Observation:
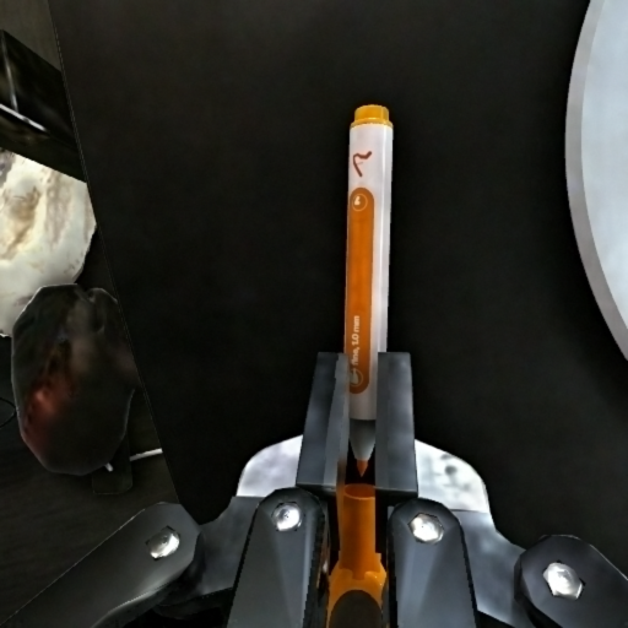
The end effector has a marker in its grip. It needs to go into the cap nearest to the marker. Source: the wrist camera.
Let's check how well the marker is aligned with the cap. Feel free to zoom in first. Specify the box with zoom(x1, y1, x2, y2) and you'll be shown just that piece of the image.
zoom(270, 340, 440, 510)
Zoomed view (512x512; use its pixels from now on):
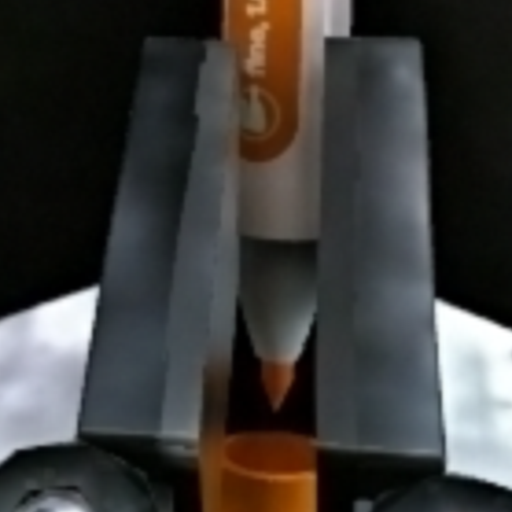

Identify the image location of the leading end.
(275,414)

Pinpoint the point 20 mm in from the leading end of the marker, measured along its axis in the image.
(282,177)

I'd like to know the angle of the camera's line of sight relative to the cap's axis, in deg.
68

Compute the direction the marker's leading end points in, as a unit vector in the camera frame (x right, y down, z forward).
[-0.02, 1.00, 0.04]

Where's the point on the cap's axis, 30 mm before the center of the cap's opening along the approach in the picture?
(282,89)

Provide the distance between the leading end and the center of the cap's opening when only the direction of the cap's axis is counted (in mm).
2.4

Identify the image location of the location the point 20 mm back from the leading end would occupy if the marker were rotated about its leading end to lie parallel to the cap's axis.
(280,176)

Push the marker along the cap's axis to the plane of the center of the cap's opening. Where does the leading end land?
(275,443)

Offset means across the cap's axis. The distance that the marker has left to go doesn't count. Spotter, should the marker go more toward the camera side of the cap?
Yes

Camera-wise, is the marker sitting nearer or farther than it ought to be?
farther

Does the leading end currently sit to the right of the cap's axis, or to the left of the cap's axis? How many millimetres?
0.0 mm

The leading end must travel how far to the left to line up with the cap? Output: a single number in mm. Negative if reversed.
0.0

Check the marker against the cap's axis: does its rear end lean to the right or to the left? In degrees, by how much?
0°
